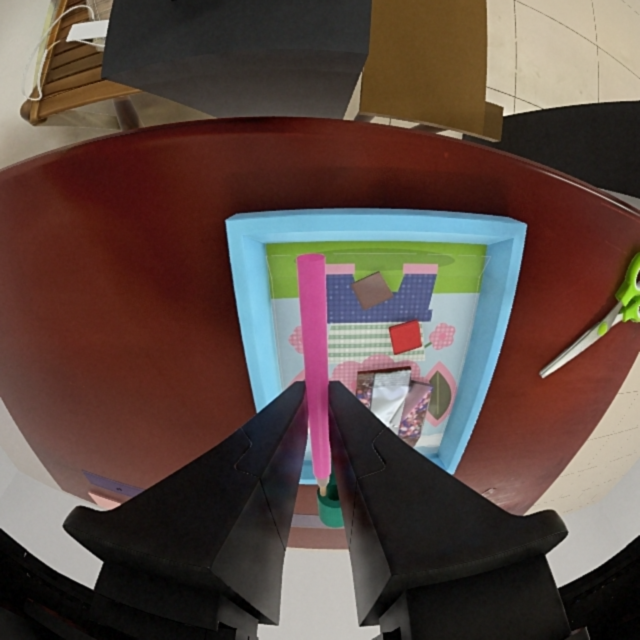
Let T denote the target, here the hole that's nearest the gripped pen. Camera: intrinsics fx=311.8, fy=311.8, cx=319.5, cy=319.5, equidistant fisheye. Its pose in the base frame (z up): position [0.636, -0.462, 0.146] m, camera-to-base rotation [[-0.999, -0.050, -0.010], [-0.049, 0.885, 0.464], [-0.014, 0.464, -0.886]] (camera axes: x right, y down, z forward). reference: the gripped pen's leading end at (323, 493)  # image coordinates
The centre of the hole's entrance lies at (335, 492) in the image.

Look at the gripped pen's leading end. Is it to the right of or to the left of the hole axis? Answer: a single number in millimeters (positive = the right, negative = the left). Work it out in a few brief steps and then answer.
Leading end at (323, 493), hole at (335, 492)
Gap along the axis ≈ 0.7 mm
Pushed straight in, it lands at (323, 494)
Its miss has a component of 12.4 px to the left
Scale that way ≈ 2.17 px/mm
Offset = 12.4 / 2.17 = 5.7 mm
So: -5.7
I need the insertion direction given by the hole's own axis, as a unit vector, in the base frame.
[-0.08, 1.00, 0.00]
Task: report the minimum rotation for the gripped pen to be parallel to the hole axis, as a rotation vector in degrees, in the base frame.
[0, 0, 0]
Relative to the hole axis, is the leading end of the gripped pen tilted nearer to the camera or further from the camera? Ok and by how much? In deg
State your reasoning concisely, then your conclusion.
If it were straight, the gripped pen would be seen about 30° from end-on
It's seen about 30° from end-on
Its back end leans 30 - 30 = 0°
So: 0°
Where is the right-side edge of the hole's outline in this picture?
(345, 492)
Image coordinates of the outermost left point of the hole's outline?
(325, 492)
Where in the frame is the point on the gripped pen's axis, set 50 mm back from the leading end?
(319, 422)
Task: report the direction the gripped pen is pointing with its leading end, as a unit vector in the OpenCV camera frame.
[0.04, 0.88, 0.47]
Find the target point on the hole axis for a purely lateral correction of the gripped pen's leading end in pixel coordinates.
(335, 491)
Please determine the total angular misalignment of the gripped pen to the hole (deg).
0°
